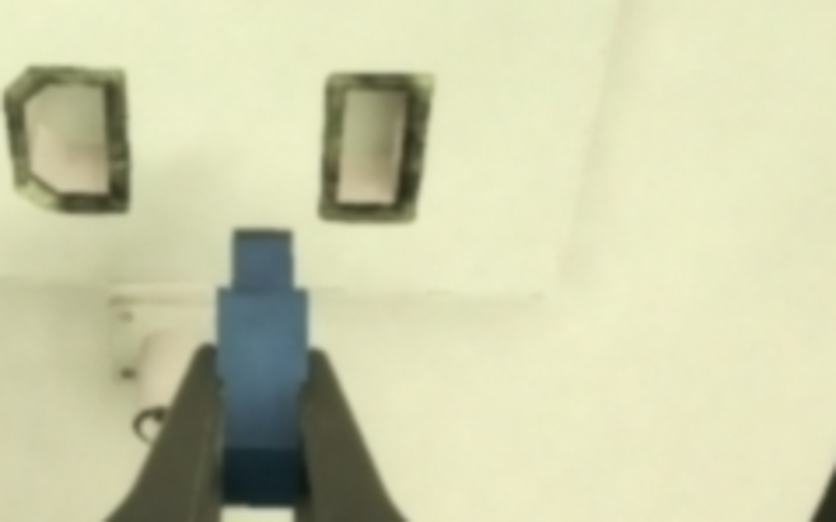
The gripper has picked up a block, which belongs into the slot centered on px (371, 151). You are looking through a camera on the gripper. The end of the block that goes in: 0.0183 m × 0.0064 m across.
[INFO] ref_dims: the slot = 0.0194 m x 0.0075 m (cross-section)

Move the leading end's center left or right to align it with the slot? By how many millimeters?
13 mm right
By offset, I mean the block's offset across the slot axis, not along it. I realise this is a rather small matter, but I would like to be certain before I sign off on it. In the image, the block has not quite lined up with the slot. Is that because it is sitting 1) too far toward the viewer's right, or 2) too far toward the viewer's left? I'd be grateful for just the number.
2
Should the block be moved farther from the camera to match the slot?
Yes
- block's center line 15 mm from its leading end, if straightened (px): (257, 394)
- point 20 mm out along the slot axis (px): (376, 270)
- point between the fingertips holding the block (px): (264, 396)
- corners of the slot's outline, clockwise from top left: (345, 88), (410, 90), (396, 210), (335, 208)
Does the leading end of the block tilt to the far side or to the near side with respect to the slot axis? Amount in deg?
0°
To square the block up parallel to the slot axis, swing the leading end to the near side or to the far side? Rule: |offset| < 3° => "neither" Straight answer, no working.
neither
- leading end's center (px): (260, 288)
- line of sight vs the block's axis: 46°
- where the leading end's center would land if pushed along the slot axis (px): (265, 137)
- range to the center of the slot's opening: 19.8 cm
